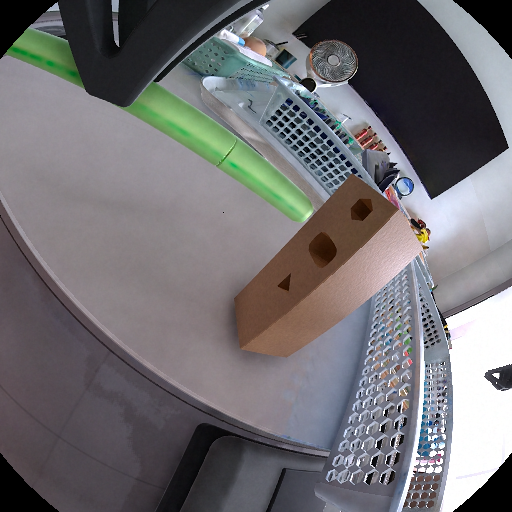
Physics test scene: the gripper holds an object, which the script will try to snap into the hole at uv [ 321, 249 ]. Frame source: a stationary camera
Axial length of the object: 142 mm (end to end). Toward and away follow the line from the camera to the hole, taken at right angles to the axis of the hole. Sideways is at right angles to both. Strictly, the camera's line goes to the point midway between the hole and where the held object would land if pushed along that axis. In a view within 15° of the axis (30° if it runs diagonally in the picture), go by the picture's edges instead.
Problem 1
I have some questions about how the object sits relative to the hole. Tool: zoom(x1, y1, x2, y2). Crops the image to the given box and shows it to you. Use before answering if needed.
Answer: zoom(90, 40, 380, 330)
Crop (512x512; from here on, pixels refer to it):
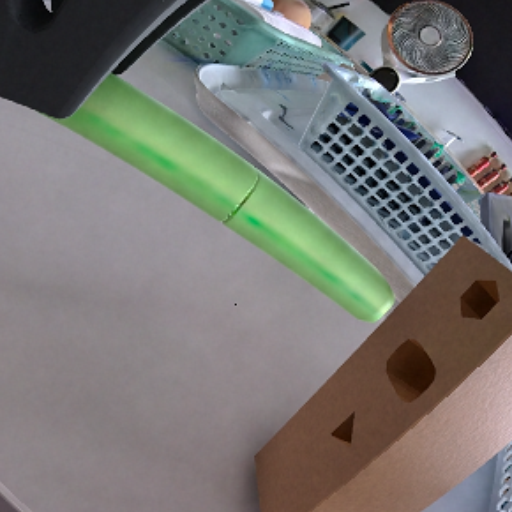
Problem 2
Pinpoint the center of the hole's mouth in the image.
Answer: [409, 369]
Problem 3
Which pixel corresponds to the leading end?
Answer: [376, 300]
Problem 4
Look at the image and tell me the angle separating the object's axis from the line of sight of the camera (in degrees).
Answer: 54°
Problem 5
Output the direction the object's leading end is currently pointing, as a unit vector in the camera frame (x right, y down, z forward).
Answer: [0.74, 0.41, 0.54]
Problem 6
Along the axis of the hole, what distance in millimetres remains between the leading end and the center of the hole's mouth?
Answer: 20.5 mm
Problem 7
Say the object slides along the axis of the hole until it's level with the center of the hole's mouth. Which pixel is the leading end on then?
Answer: [431, 342]
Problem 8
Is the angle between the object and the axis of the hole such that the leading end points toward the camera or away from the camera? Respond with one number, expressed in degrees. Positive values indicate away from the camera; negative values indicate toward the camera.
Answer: 3
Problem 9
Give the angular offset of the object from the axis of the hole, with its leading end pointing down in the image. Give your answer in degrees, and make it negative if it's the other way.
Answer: 3
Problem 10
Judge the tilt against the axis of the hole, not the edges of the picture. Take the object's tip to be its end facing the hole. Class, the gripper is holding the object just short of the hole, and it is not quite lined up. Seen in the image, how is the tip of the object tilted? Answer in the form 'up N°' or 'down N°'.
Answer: down 3°
